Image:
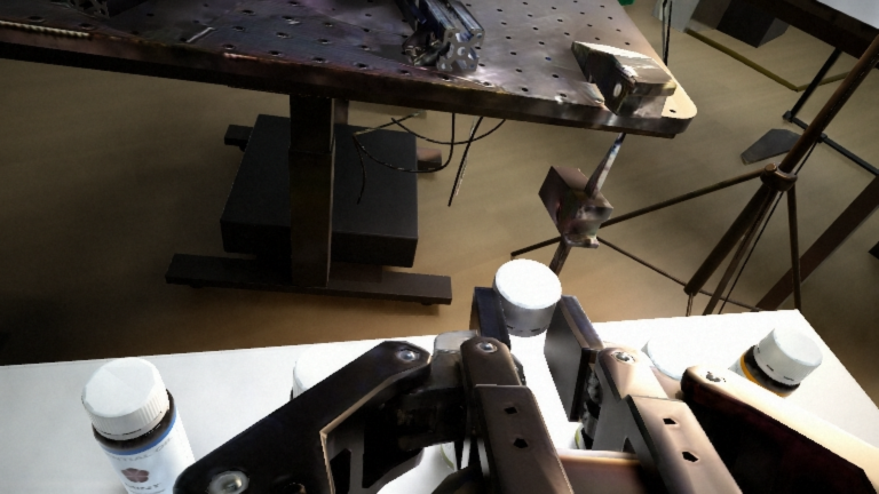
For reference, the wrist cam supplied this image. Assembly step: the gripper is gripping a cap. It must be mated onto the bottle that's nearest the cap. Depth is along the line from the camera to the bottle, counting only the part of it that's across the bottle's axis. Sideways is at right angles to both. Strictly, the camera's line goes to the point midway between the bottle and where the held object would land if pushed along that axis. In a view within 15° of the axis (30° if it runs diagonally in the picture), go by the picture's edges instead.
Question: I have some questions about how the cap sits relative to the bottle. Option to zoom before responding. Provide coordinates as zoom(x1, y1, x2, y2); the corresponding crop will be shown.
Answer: zoom(450, 240, 620, 410)
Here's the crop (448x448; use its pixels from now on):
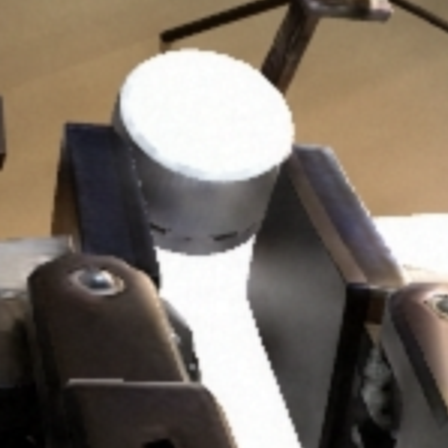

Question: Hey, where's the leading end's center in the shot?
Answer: (183, 185)

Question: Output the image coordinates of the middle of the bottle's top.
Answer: (139, 336)

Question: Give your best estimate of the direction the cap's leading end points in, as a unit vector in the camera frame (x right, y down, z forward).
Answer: [-0.09, 0.70, 0.71]

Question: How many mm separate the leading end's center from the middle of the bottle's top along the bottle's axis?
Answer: 34.8 mm

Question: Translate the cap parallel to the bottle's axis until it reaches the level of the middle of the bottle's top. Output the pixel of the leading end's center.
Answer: (115, 338)

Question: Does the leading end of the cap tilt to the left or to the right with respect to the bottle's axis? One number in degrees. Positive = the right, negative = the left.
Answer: +4

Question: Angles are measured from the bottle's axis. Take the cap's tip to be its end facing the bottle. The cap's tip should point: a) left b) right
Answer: a

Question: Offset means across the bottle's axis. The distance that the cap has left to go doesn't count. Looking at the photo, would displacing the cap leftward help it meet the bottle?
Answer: No

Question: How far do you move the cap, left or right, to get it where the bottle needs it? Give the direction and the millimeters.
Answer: 3.0 mm right

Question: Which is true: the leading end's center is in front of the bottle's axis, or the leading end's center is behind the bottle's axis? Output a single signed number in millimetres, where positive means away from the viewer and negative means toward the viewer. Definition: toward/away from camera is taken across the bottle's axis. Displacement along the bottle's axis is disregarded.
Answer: -2.2

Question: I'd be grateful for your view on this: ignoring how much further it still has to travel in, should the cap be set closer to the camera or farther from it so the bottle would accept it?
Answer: farther

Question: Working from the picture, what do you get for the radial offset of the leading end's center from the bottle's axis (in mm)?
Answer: 3.7 mm
